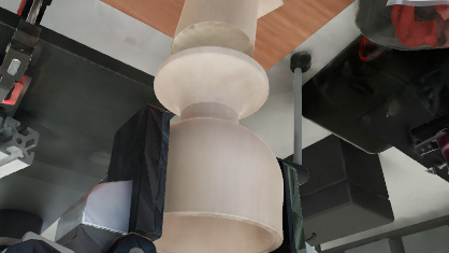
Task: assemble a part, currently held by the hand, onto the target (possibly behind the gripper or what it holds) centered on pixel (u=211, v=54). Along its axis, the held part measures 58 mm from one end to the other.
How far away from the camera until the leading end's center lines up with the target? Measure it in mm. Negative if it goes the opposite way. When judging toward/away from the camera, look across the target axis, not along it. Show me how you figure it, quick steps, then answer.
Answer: Leading end at x=211, y=83, target at x=211, y=54
Gap along the axis ≈ 12.1 mm
Pushed straight on, it lands at x=211, y=58
Its miss has a component of 4.1 px further from the camera
Scale that way ≈ 1.87 px/mm
Offset = 4.1 / 1.87 = 2.2 mm
Answer: -2.2
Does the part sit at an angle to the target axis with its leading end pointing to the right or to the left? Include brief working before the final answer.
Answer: Leading end at x=211, y=83
50 mm back along its center line: x=204, y=215
If it were straight, that would be at x=210, y=212
The difference has a component of 6.2 px to the left
At about 3.33 px/mm, that's 6.2 / 3.33 = 1.9 mm
Its back end leans asin(1.9 / 50) = 2° that way, so its leading end points to the right
Answer: Right
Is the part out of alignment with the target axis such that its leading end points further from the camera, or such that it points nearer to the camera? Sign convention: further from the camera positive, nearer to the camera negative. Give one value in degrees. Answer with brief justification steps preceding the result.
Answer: If it were straight, the part would be seen about 50° from end-on
It's seen about 53° from end-on
Its back end leans 53 - 50 = 3° further from the camera, so its leading end points nearer to the camera
Answer: -3
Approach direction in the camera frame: [0.03, -0.83, 0.55]
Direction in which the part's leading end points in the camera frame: [0.06, -0.86, 0.50]
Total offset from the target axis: 2.2 mm
